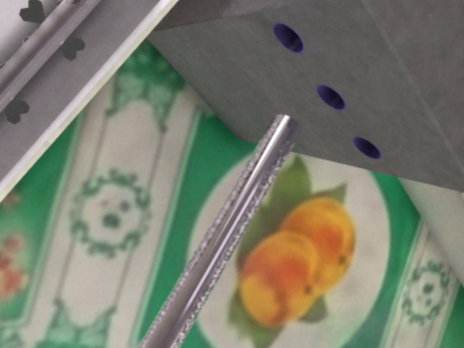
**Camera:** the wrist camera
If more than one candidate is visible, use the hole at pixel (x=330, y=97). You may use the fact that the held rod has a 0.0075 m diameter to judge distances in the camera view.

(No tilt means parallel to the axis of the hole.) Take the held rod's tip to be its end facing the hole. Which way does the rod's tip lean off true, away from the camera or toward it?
Away
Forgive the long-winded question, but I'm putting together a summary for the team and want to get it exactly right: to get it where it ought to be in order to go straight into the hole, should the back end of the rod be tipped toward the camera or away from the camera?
Away
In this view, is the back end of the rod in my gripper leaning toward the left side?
No
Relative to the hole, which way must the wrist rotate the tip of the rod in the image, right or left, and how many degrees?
Right, 8.4 degrees
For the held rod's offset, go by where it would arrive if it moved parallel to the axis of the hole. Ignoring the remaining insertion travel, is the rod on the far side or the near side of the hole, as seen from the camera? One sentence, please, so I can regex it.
It is on the near side.
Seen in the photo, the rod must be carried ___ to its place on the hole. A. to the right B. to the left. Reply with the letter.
A
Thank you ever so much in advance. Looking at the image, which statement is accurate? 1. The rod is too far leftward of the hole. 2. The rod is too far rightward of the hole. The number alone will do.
1
